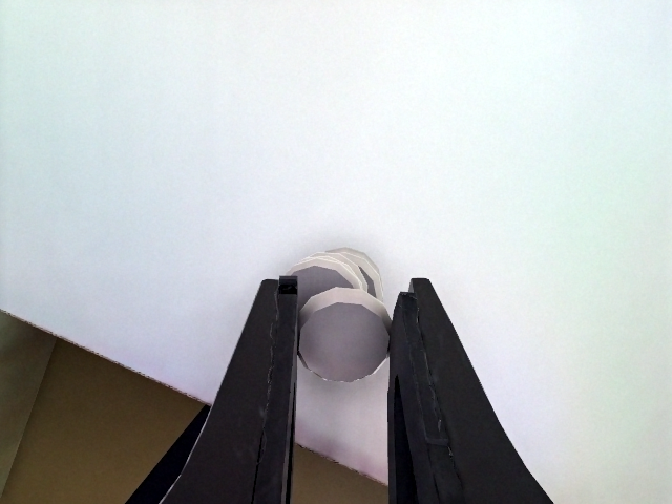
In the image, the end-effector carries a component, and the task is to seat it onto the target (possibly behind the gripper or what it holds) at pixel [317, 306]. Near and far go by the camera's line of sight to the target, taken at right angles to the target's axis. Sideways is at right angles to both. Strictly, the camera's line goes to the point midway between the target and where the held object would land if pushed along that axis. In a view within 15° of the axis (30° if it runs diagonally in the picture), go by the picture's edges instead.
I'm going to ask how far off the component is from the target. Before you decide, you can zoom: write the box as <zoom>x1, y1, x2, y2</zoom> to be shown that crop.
<zoom>210, 170, 470, 430</zoom>
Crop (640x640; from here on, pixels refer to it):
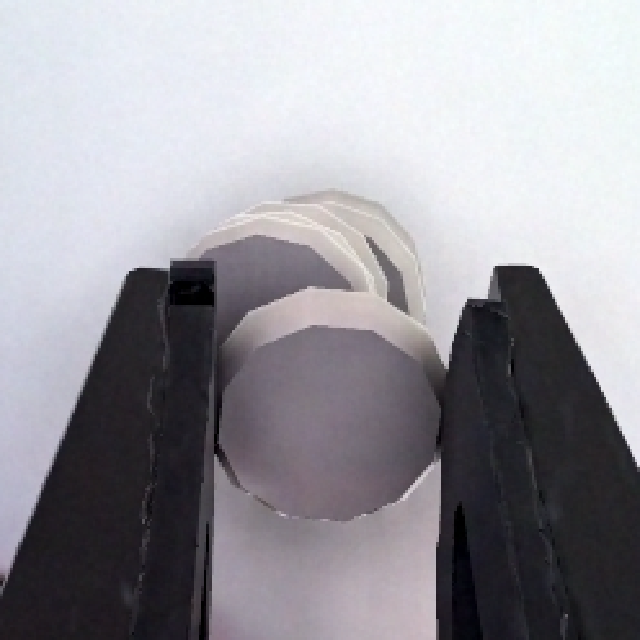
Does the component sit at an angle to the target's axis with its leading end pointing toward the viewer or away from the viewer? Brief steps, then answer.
Leading end at [327, 392]
10 mm back along its center line: [332, 470]
If it were straight, that would be at [306, 441]
The difference has a component of 15.0 px away from the viewer
At about 15.58 px/mm, that's 15.0 / 15.58 = 1.0 mm
Its tail end leans asin(1.0 / 10) = 6° that way, so its leading end points toward the viewer
Answer: toward
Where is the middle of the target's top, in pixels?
[264, 335]
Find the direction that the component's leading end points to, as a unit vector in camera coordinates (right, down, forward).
[-0.02, -0.36, 0.93]
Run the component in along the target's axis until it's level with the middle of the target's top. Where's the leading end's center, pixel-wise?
[341, 358]
